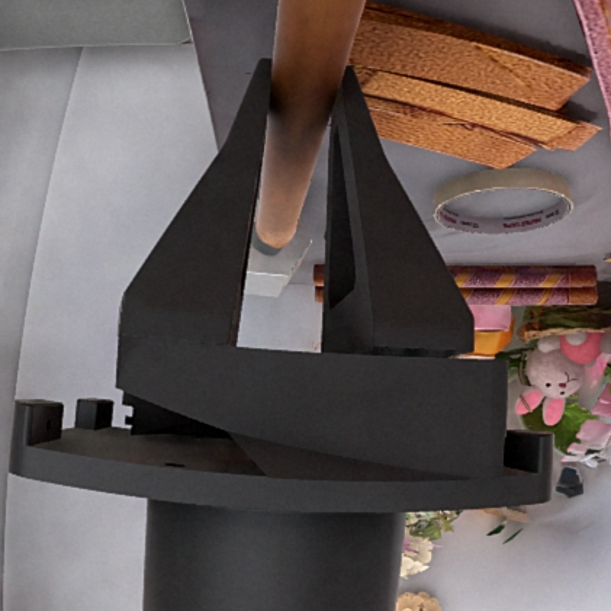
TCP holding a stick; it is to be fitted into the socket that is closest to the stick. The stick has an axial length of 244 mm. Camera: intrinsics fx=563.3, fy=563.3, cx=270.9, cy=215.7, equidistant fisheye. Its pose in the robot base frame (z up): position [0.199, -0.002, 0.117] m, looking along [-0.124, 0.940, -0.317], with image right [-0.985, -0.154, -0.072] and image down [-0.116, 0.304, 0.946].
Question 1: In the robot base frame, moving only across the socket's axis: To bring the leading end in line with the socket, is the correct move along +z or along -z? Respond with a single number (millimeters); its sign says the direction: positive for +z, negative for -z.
-4.2

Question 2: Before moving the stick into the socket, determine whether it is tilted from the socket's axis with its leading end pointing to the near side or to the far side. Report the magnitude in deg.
0.5° to the far side

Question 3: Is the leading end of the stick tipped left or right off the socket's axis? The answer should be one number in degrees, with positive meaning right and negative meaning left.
1.1

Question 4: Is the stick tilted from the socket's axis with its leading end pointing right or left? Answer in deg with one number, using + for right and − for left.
1.1

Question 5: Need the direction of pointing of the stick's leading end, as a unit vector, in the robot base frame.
[-0.10, 0.99, 0.00]

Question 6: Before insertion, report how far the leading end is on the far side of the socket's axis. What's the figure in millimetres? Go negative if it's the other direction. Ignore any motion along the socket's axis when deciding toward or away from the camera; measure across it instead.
-3.8

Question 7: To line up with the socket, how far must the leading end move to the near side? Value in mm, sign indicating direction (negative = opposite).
-3.8
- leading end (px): (275, 228)
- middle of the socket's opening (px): (268, 236)
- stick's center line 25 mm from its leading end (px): (279, 211)
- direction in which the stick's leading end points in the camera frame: [-0.05, 0.31, 0.95]
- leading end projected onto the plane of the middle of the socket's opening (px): (271, 244)
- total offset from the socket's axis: 4.6 mm
